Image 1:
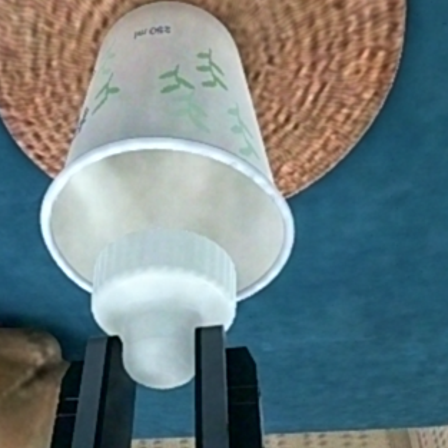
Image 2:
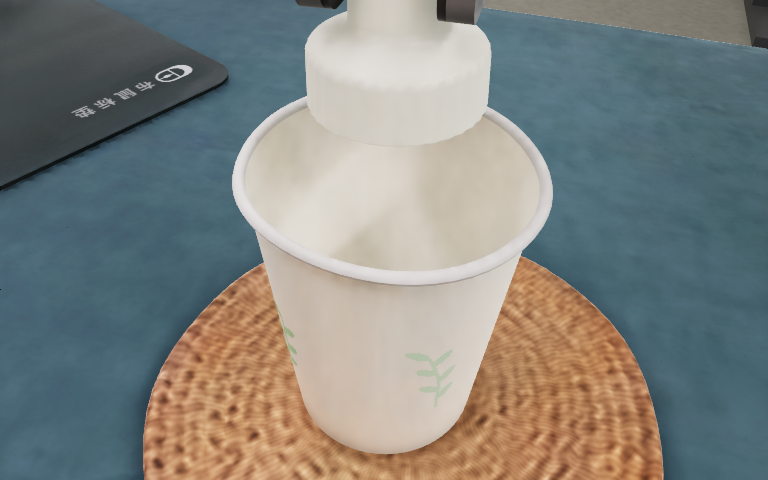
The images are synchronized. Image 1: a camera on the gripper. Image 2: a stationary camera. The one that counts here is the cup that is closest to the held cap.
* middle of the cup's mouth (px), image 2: [395, 161]
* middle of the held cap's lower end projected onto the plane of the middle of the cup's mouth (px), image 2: [395, 153]
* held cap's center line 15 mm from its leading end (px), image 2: [397, 31]
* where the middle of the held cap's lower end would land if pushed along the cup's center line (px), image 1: [165, 236]
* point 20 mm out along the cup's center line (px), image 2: [397, 82]

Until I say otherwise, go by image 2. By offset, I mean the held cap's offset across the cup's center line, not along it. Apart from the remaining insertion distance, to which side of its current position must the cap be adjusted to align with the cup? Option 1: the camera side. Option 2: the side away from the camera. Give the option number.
1

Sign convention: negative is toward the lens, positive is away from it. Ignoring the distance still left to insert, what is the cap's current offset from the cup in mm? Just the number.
3.2
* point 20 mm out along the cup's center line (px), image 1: [169, 299]
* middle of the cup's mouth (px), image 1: [170, 243]
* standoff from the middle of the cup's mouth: 14.4 mm
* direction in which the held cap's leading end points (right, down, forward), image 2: [0.00, 0.75, 0.66]

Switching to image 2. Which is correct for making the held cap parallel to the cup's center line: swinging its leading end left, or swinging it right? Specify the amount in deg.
left, 0.8 degrees
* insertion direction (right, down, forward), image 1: [0.01, -0.86, 0.51]

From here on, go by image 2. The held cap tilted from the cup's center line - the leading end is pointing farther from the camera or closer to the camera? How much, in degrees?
closer, 1.1 degrees
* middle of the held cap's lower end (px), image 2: [397, 98]
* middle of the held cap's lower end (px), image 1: [165, 276]
